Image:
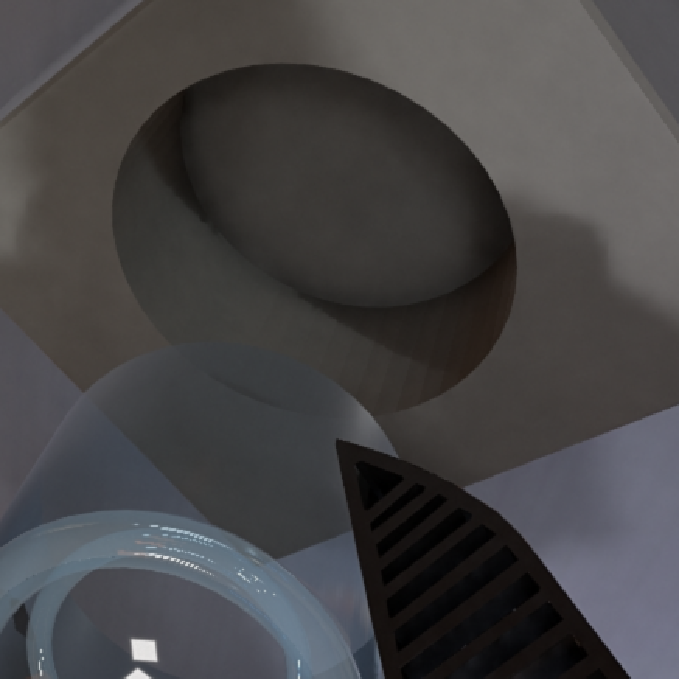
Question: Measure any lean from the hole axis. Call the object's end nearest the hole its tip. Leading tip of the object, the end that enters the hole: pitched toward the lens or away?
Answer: Away
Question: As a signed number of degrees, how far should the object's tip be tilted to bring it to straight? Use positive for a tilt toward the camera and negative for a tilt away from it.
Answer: +21°
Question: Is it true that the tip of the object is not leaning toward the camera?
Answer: Yes
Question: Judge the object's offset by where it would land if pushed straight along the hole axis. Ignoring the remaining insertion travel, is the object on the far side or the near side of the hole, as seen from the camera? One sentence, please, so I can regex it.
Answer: It is on the far side.
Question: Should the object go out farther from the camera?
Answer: No
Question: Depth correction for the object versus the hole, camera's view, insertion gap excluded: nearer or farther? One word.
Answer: nearer
